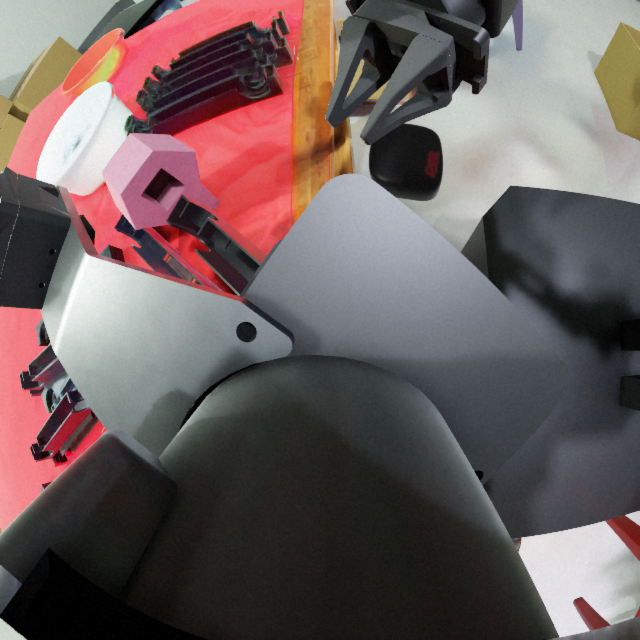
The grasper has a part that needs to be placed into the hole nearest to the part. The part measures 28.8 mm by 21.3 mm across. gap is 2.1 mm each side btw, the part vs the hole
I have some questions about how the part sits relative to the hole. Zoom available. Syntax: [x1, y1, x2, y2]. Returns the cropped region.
[120, 90, 330, 300]
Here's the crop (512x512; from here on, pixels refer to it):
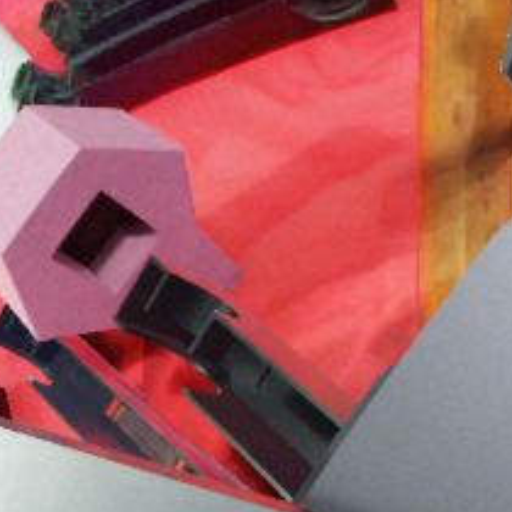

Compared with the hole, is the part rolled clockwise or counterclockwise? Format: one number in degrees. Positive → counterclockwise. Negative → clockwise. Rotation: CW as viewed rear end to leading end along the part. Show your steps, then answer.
Across its leading end, its midline runs from (147, 332) to (185, 270)
Matched to the hole, that would run from (144, 330) to (188, 272)
So it's rolled about 8° counterclockwise
Final answer: +8

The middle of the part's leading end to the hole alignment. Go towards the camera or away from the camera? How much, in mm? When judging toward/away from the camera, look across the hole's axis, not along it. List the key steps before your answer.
Leading end at (166, 301), hole at (108, 245)
Gap along the axis ≈ 35.8 mm
Pushed straight in, it lands at (110, 250)
Its miss has a component of 5.4 px away from the camera
Scale that way ≈ 2.27 px/mm
Offset = 5.4 / 2.27 = 2.4 mm
Final answer: Towards, 2.4 mm

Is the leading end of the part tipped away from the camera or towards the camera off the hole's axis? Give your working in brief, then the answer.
Leading end at (166, 301)
50 mm back along its center line: (259, 387)
If it were straight, that would be at (267, 392)
The difference has a component of 9.1 px towards the camera
At about 2.17 px/mm, that's 9.1 / 2.17 = 4.2 mm
Its rear end leans asin(4.2 / 50) = 5° that way, so its leading end points away from the camera
Final answer: Away

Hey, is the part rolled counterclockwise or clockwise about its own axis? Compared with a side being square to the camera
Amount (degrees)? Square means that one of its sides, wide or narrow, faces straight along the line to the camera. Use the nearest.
Counterclockwise, 15°

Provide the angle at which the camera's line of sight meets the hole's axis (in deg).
40°

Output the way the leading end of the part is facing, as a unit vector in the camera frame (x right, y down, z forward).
[-0.71, -0.63, 0.32]

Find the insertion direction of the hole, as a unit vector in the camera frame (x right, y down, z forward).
[-0.73, -0.64, 0.24]
